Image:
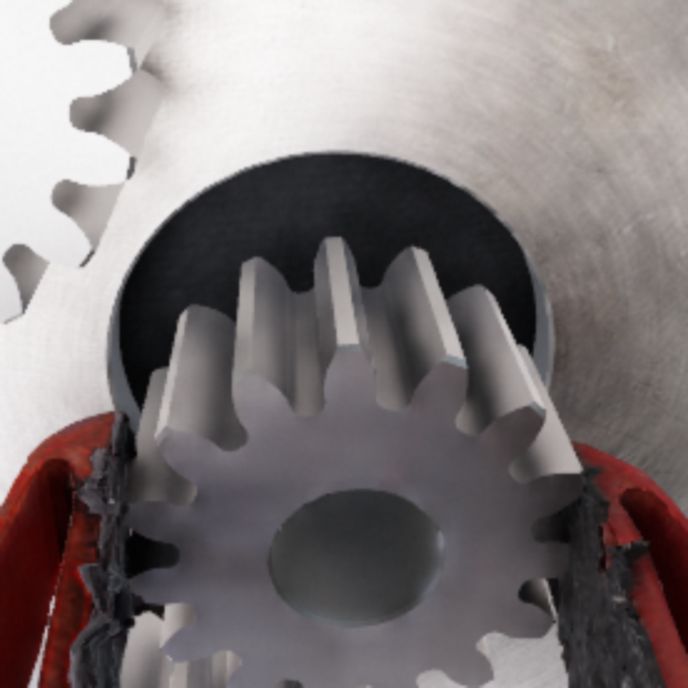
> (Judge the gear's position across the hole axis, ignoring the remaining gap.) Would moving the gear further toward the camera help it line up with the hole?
Yes
